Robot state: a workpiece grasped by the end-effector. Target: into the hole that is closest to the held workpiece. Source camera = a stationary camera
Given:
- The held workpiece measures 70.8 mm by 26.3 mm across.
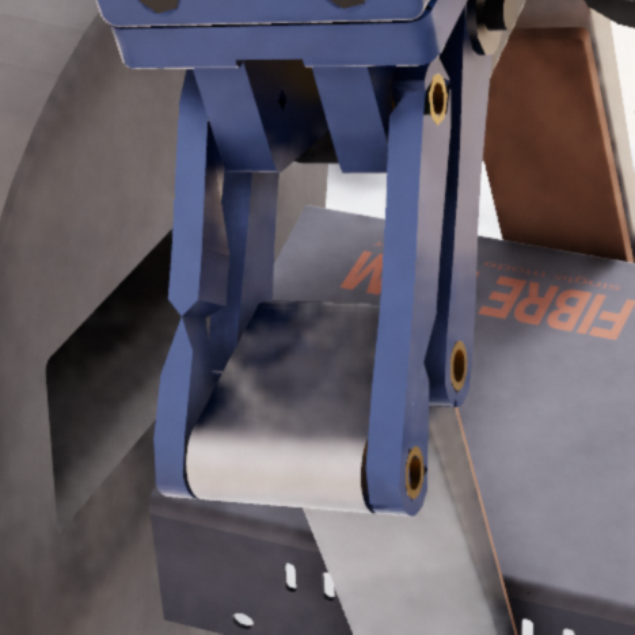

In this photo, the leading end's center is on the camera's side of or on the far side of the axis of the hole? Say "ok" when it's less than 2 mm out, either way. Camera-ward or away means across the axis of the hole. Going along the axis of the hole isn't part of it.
far side

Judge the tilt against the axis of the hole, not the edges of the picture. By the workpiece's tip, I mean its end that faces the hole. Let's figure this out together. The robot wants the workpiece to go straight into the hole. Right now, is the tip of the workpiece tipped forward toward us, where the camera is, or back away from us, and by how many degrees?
Forward toward us, 4 degrees.

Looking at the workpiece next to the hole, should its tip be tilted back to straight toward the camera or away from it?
Its tip should be tilted back away from the camera.

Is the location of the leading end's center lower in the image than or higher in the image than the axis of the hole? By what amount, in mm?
lower, 10 mm

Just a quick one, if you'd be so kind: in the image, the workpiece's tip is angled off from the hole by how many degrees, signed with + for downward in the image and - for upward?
+3°

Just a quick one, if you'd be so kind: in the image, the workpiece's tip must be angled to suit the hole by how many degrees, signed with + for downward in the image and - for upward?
-3°

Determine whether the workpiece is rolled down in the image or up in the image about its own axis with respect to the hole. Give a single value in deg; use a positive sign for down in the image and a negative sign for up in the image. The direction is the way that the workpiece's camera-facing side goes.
8

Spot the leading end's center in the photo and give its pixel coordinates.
x=239, y=400

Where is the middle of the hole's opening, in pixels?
x=171, y=316

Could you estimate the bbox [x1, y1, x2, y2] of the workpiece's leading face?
[148, 201, 314, 619]

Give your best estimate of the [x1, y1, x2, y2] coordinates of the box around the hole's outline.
[44, 122, 274, 535]

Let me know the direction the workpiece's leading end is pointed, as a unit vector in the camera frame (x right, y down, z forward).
[-0.93, -0.17, 0.33]

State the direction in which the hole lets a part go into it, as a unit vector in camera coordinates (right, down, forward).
[-0.89, -0.21, 0.40]

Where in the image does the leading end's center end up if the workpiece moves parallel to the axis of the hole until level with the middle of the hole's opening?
x=183, y=385

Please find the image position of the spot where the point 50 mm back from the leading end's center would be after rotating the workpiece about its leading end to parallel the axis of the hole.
x=539, y=482

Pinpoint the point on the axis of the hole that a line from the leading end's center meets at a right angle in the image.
x=228, y=331
